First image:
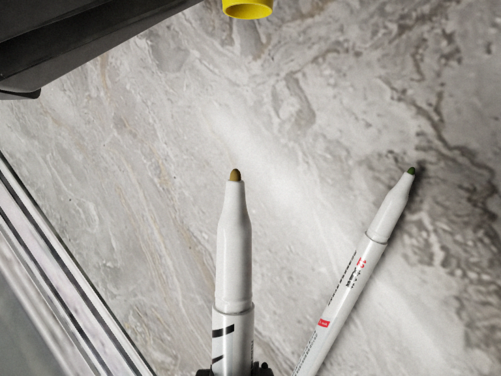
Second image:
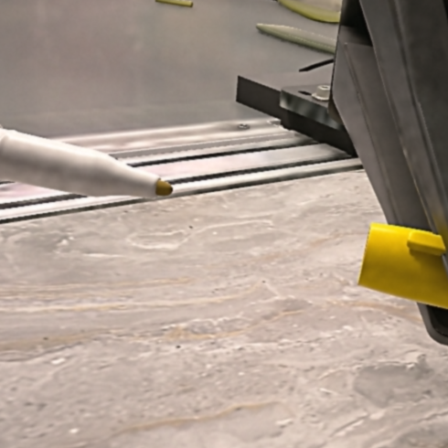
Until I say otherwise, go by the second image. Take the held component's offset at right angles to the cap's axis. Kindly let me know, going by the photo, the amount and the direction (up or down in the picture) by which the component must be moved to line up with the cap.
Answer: Down, 4 mm
